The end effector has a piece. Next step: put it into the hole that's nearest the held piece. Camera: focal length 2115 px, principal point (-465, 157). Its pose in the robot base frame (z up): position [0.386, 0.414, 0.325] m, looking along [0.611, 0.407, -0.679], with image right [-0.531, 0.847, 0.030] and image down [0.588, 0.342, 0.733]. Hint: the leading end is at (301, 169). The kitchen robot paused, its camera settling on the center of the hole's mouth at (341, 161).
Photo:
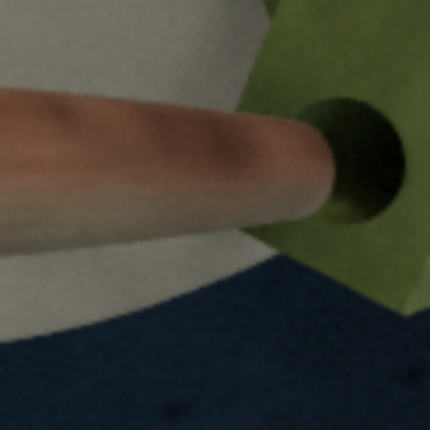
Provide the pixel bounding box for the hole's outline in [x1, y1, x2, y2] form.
[279, 97, 405, 224]
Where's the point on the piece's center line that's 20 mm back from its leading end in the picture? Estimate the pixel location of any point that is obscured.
(162, 170)
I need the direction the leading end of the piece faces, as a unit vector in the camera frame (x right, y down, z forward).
[0.82, 0.00, 0.57]
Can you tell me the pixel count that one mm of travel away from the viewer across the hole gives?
10.0
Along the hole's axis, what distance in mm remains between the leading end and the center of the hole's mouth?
8.8 mm
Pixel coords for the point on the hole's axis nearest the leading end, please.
(301, 171)
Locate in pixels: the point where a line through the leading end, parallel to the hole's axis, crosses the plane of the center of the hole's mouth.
(340, 159)
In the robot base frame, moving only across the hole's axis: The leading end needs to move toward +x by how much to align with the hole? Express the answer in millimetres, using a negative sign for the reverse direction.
0.1
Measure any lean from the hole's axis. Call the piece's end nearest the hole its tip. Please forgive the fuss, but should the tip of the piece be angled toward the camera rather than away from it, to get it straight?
No
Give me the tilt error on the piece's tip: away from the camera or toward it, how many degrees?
Toward the camera, 9.1°
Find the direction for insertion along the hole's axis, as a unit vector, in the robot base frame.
[0.00, 0.84, -0.54]
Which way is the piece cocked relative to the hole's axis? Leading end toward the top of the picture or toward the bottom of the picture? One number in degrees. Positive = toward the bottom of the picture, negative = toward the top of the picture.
8.9
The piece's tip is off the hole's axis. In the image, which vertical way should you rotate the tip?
Up
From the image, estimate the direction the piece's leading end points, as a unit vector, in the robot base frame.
[-0.09, 0.93, -0.36]
